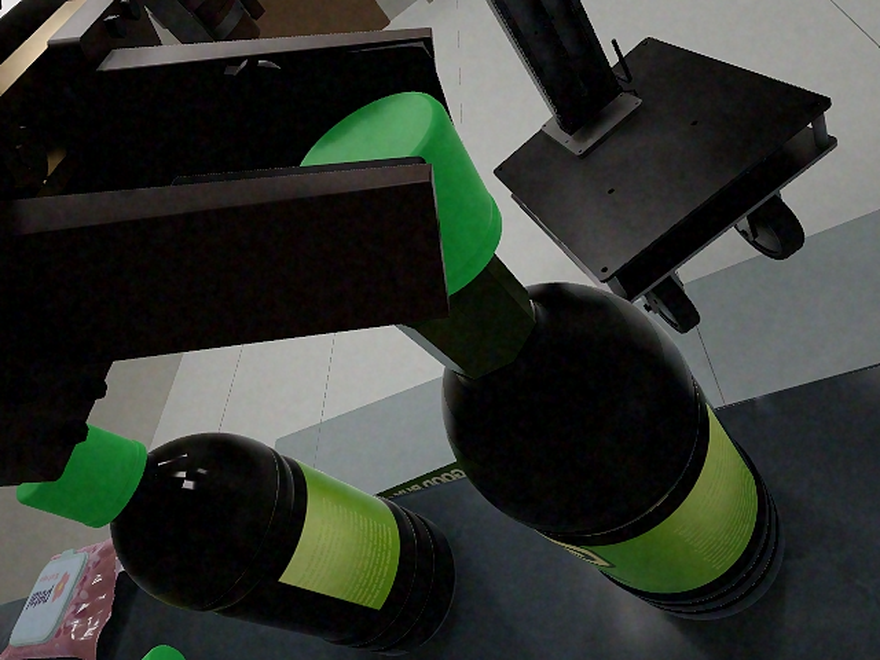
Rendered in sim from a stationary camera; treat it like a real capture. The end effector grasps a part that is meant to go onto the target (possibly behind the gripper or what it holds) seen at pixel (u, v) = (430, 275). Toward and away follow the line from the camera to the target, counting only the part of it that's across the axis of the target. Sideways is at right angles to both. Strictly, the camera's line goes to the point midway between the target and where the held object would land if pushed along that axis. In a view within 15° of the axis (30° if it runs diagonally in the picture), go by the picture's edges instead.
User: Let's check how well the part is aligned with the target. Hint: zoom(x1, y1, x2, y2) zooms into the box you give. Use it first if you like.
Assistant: zoom(310, 100, 600, 390)
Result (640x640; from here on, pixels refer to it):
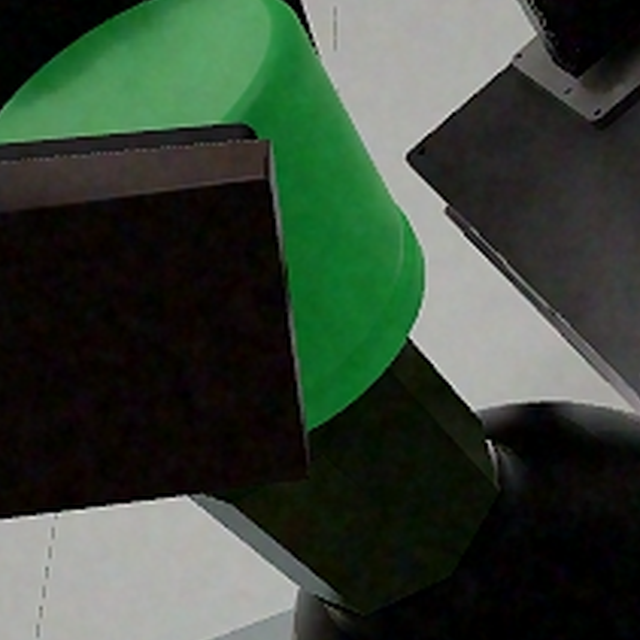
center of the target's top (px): [268, 385]
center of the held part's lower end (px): [266, 324]
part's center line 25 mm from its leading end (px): [119, 97]
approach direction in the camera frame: [0.57, 0.51, 0.64]
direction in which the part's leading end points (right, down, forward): [0.42, 0.57, 0.70]
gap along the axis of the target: 4 mm
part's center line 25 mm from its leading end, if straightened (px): [73, 124]
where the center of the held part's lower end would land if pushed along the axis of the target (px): [292, 351]
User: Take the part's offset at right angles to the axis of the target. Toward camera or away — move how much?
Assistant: 1 mm toward the camera.
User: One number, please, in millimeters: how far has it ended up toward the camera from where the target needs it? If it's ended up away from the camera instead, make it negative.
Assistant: -1 mm
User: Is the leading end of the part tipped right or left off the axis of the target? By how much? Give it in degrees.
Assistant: left, 9°
